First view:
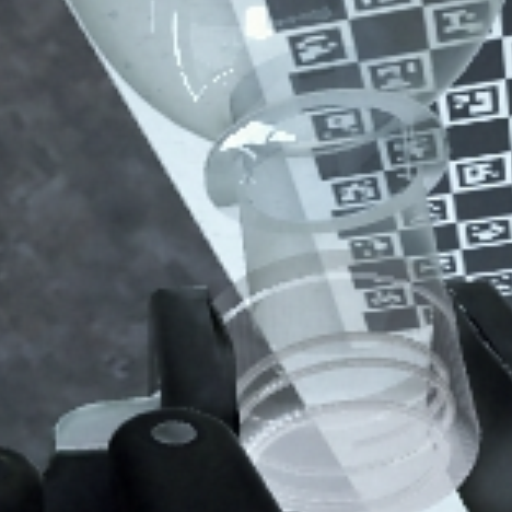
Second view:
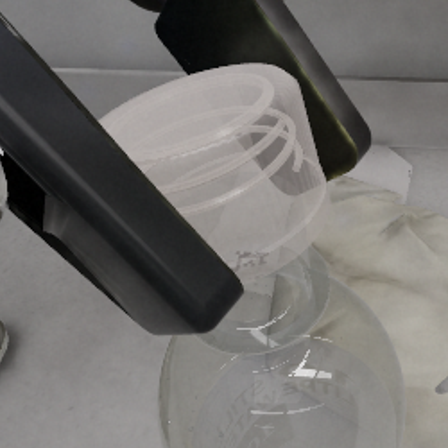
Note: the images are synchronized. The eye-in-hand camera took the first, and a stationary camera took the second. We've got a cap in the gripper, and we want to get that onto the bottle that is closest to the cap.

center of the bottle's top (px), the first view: (328, 181)
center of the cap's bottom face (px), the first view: (325, 332)
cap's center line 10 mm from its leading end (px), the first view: (336, 400)
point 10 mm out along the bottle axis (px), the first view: (338, 249)
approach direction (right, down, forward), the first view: [-0.06, -0.87, 0.49]
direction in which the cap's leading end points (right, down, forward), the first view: [-0.04, -0.76, 0.65]
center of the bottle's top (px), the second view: (254, 280)
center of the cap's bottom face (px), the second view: (238, 219)
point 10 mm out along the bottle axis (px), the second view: (245, 246)
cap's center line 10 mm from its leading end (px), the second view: (214, 167)
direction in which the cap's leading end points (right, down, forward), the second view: [0.22, 0.72, 0.66]
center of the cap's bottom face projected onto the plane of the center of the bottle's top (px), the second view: (258, 294)
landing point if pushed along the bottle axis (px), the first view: (304, 193)
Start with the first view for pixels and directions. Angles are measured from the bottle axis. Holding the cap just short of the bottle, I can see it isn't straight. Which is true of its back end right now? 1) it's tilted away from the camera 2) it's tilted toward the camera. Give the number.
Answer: 2
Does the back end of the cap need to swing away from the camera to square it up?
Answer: Yes
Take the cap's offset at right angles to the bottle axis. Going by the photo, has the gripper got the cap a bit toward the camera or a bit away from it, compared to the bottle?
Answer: A bit away from the camera, 2.2 mm.
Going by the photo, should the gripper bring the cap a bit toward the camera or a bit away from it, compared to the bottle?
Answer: A bit toward the camera, 2.2 mm.
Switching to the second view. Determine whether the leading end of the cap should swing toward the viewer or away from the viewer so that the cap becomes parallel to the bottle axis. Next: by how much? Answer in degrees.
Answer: away, 7°
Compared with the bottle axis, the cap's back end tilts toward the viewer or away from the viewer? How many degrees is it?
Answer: away, 7°
